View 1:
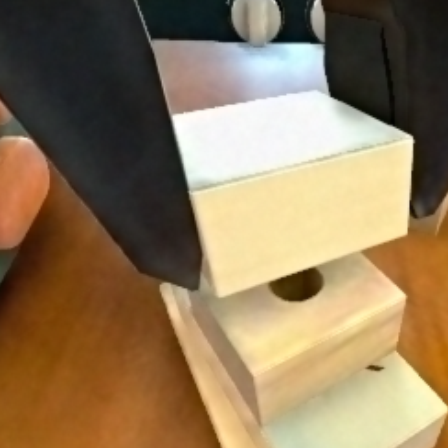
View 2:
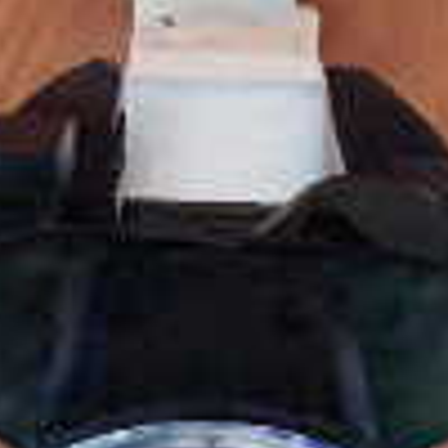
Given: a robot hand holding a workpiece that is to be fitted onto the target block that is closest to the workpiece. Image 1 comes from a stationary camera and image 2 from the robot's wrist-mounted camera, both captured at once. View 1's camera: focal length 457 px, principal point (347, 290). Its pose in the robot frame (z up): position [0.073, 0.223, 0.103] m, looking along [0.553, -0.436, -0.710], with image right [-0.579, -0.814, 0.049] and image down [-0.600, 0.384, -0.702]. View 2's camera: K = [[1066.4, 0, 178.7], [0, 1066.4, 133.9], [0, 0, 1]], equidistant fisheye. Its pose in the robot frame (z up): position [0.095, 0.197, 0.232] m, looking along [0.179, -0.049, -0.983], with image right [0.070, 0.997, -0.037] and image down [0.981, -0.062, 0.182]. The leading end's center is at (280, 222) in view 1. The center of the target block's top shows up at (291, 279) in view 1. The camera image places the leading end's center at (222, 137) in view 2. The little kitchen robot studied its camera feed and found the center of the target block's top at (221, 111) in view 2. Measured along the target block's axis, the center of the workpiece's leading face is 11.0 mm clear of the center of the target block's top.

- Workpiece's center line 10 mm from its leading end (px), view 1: (273, 164)
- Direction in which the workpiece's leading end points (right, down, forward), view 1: [0.03, 0.79, 0.61]
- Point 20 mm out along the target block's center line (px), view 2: (221, 131)
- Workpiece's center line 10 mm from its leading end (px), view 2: (222, 158)
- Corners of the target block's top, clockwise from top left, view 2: (128, 35), (302, 24), (310, 185), (141, 195)
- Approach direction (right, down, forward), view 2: [0.04, -0.18, 0.98]
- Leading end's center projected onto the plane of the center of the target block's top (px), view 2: (222, 126)
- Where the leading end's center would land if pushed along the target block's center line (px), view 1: (284, 271)
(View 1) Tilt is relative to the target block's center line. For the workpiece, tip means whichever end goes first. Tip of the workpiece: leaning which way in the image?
Right
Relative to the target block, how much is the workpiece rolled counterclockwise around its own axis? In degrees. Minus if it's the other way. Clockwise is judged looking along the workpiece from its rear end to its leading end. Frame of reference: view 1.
-6
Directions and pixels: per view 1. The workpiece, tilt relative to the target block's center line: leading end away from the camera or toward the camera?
Toward
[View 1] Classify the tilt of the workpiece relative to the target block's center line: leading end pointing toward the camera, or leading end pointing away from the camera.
Toward
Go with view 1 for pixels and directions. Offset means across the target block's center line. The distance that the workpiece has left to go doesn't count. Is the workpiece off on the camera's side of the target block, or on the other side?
the other side
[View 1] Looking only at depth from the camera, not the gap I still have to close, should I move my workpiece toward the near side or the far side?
Toward the near side.
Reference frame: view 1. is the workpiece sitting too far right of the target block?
no
